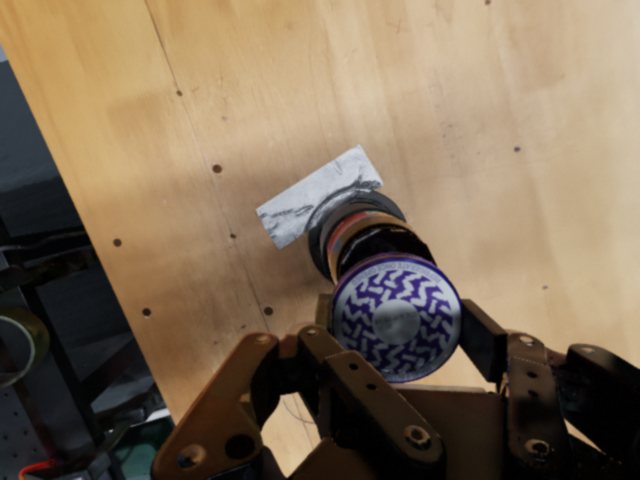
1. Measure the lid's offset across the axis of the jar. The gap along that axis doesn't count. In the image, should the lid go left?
No
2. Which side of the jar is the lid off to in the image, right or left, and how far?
Left, 5.8 mm
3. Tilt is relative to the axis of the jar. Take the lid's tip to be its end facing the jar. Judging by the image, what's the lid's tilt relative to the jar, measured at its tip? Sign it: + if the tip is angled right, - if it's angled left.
4°
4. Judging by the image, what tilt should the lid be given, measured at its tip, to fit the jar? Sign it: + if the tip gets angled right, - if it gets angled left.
-4°
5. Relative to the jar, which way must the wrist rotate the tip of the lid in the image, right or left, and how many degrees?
Left, 4 degrees
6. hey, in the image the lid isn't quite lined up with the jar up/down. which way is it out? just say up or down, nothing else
down
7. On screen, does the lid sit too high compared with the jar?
No
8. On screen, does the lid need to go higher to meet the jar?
Yes
